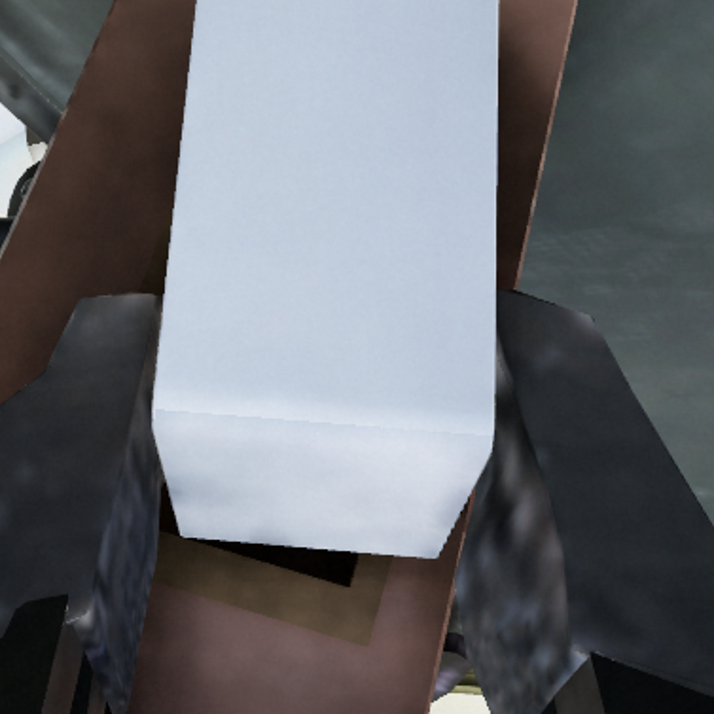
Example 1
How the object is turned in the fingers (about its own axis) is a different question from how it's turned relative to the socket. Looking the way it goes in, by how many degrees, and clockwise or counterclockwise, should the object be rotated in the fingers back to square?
It should be rotated 3° counterclockwise back to square.
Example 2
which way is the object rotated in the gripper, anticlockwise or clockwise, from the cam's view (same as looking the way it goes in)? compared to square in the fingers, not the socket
clockwise
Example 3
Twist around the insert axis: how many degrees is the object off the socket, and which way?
11°, counterclockwise
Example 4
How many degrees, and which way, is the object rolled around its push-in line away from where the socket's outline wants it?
11° counterclockwise.
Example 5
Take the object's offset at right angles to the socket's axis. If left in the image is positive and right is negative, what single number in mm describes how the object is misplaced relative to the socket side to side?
-3.6 mm
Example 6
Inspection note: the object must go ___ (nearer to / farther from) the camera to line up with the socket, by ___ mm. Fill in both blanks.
Farther from, 1.5 mm
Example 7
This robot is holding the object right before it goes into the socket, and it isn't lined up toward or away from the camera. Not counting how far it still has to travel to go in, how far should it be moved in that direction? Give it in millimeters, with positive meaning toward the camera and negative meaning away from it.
-1.5 mm
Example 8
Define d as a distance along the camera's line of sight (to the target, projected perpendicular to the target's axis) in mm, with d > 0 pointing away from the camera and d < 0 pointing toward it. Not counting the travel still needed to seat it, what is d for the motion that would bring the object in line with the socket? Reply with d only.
1.5
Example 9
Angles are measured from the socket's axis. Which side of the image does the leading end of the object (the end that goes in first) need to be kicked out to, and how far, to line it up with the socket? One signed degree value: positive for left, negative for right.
2°
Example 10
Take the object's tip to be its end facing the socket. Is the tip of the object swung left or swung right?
It's swung right.
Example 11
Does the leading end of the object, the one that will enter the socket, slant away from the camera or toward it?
away
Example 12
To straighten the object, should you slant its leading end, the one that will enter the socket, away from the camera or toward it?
toward
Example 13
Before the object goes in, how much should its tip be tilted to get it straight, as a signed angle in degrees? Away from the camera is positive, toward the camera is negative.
-10°
